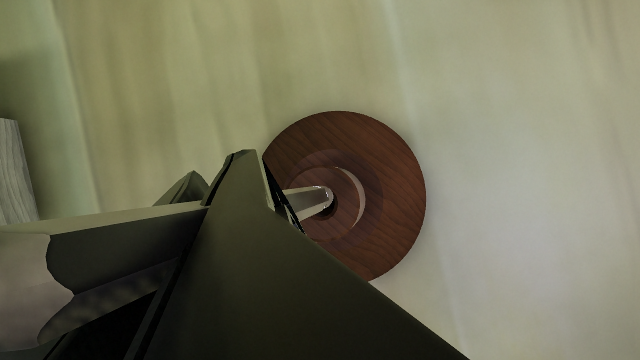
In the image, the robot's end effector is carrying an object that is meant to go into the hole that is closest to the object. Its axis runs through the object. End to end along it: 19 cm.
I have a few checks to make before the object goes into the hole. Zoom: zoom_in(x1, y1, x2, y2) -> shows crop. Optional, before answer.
zoom_in(270, 150, 370, 250)
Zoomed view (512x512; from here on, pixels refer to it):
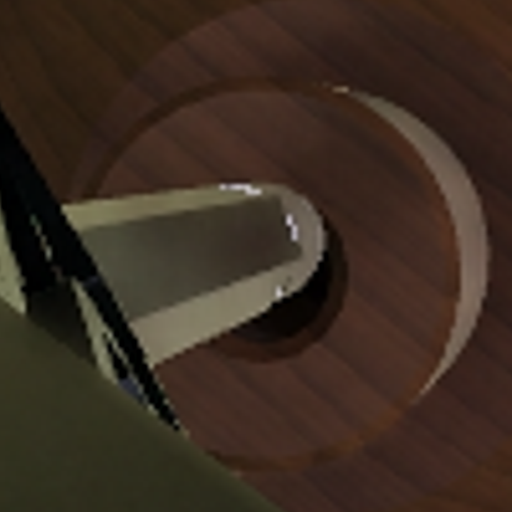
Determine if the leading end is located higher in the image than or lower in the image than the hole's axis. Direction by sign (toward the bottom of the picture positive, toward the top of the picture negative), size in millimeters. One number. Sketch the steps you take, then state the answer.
Leading end at (274, 238), hole at (260, 274)
Gap along the axis ≈ 1.0 mm
Pushed straight in, it lands at (276, 238)
Its miss has a component of 36.1 px toward the top of the picture
Scale that way ≈ 15.36 px/mm
Offset = 36.1 / 15.36 = 2.4 mm
Answer: -2.4
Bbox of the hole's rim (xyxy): [183, 195, 337, 351]
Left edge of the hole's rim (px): (182, 273)
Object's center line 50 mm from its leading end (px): (163, 270)
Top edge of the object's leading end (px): (274, 186)
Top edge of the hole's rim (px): (260, 194)
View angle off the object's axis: 7°
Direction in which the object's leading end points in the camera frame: [0.12, -0.01, 0.99]
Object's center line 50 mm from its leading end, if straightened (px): (159, 262)
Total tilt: 0°
